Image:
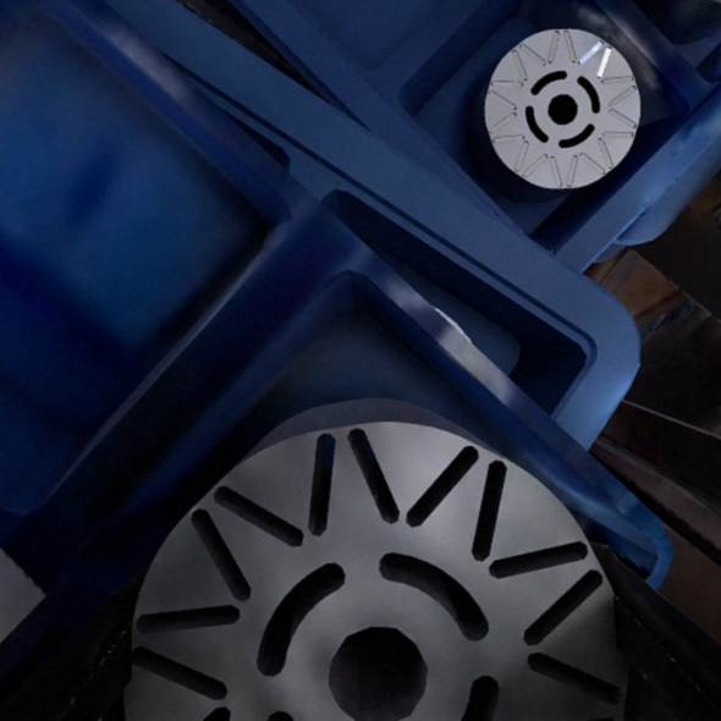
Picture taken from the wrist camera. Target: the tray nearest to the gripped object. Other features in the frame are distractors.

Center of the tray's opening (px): (371, 560)
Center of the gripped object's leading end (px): (369, 564)
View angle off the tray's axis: 27.4°
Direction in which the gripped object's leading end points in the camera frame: [-0.02, 0.04, 1.00]
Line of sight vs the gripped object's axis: 21.8°
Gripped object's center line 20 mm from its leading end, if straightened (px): (373, 619)
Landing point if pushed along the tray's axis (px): (367, 543)

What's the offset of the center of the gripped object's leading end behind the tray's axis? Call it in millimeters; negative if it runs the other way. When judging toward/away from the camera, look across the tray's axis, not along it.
-4

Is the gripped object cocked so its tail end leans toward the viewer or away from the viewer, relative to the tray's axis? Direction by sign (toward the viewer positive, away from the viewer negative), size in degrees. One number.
6.0

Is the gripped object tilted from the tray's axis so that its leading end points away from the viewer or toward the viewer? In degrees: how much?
Away, 6.0°
